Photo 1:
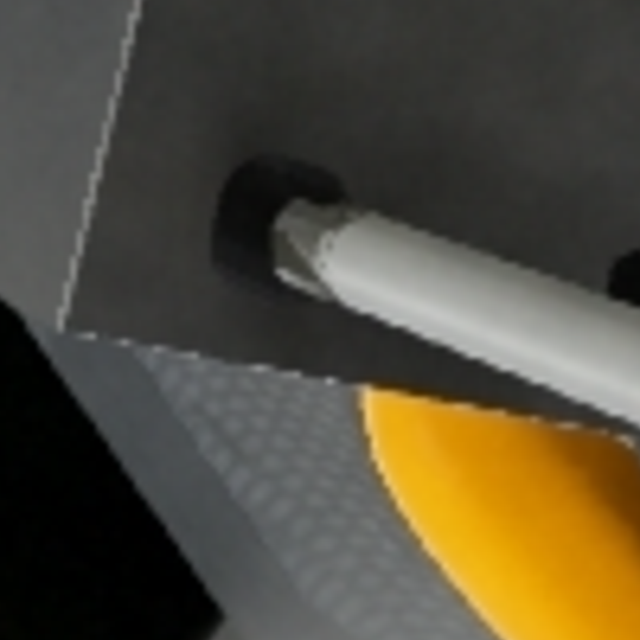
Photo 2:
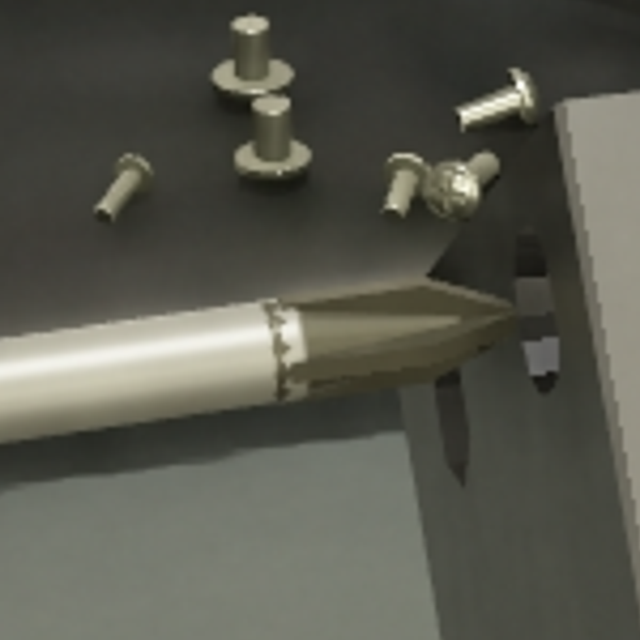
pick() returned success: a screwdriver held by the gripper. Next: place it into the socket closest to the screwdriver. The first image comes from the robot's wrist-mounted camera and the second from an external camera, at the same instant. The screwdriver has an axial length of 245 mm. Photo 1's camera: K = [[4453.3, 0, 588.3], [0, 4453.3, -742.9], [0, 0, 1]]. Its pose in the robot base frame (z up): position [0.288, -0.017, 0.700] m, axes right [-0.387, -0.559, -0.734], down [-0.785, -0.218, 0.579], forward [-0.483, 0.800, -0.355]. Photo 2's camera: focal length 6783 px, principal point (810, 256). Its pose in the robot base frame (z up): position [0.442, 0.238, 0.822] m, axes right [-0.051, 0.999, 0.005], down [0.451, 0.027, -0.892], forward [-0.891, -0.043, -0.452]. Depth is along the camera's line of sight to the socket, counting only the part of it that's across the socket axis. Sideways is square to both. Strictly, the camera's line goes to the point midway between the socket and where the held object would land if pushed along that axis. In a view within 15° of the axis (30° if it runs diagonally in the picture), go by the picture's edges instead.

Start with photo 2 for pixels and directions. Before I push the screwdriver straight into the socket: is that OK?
Yes. It's lined up and straight, so push it straight in.

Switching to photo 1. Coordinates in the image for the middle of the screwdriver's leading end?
(285, 229)

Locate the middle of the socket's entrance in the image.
(280, 230)

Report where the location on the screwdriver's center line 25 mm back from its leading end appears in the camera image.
(439, 289)

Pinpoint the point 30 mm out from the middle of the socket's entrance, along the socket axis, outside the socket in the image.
(456, 306)

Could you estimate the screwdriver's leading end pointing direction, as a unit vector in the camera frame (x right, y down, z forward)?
[-0.42, 0.06, 0.91]

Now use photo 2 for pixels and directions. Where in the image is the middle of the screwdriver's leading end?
(513, 316)

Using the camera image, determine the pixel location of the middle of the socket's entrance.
(536, 311)

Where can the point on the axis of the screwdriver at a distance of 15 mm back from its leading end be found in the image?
(246, 355)

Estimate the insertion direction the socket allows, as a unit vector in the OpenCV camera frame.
[0.96, -0.12, 0.25]

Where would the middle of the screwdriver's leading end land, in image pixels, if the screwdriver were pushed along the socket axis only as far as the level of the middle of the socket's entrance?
(537, 313)

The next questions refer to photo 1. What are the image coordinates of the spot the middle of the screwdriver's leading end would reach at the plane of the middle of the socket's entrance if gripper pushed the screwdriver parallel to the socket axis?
(278, 226)
